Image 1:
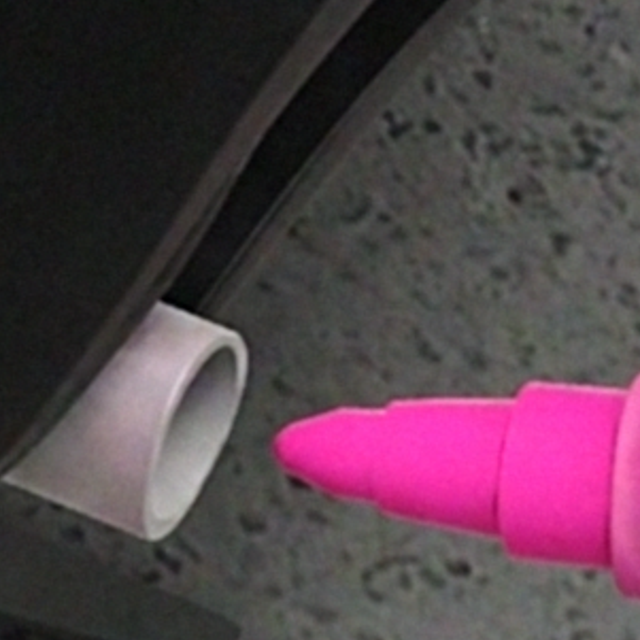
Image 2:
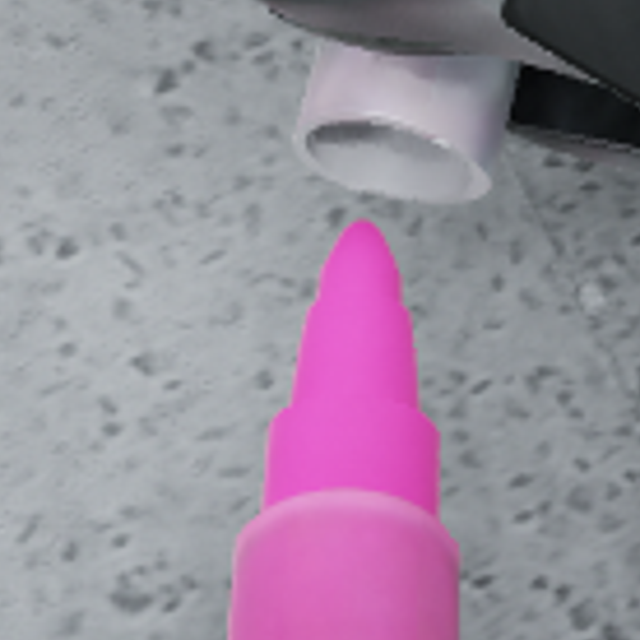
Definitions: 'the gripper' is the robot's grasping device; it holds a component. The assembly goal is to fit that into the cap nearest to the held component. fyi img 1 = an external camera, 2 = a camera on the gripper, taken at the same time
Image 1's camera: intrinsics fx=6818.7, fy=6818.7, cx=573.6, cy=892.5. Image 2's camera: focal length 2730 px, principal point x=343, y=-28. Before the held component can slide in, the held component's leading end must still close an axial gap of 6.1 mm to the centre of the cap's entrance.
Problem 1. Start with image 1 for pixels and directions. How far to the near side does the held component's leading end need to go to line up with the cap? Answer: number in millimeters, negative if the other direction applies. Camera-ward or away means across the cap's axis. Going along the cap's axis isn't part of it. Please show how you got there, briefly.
Image 1: leading end at x=275, y=446, cap at x=194, y=432
Image 2: leading end at x=362, y=223, cap at x=388, y=160
Let g be the gap along the axis, d the offset away from image 1's camera, and s the offset downward in image 1
s ≈ -1.1 mm
In image 1 it looks 5.3 mm out along the axis: 0.96 g + 0.29 d = 5.3
In image 2 it looks -0.6 mm across the axis (right is positive): 0.69 d - 0.72 s = -0.6
Solving: g = 6.1 mm, d = -2.0 mm
Answer: -2.0
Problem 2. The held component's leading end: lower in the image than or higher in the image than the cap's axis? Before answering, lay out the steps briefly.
Leading end at x=275, y=446, cap at x=194, y=432
Gap along the axis ≈ 6.1 mm
Pushed straight in, it lands at x=192, y=413
Its miss has a component of 16.9 px toward the top of the picture
Scale that way ≈ 15.02 px/mm
Offset = 16.9 / 15.02 = 1.1 mm
Answer: higher
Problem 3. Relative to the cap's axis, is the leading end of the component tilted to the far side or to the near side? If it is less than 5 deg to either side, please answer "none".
none
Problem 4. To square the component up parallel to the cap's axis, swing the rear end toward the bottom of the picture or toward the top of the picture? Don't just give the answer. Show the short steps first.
Leading end at x=275, y=446
20 mm back along its center line: x=565, y=475
If it were straight, that would be at x=546, y=558
The difference has a component of 83.7 px toward the top of the picture
At about 15.26 px/mm, that's 83.7 / 15.26 = 5.5 mm
Its rear end leans asin(5.5 / 20) = 16° that way, so its leading end points toward the bottom of the picture
Answer: down
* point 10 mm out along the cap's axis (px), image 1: x=328, y=487
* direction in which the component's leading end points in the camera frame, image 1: [-0.96, -0.11, 0.25]
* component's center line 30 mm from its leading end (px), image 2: x=345, y=613
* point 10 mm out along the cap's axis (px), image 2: x=356, y=285
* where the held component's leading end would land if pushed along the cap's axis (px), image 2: x=382, y=146
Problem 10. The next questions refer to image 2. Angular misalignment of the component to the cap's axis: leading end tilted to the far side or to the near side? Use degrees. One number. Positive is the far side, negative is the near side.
13
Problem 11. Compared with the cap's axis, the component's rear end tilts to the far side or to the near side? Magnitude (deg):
near side, 13 deg
